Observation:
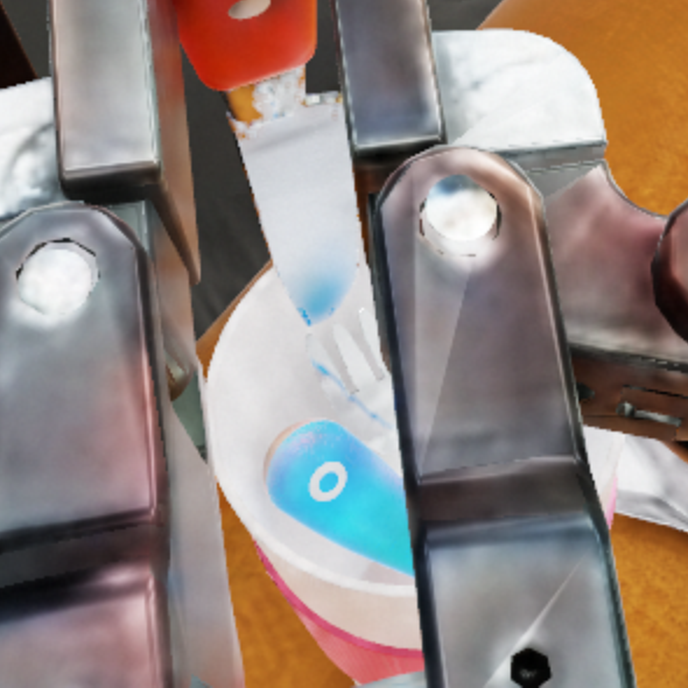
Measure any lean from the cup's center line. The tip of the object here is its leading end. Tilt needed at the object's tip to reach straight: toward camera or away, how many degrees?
Toward, 17°

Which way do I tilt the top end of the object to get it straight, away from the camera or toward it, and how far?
Away from the camera, 17 degrees

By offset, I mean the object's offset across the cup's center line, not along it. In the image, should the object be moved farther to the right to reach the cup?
Yes

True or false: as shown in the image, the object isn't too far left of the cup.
False

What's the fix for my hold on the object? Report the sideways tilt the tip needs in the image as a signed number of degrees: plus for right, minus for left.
2°

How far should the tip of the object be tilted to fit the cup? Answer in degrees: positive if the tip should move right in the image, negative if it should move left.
+2°
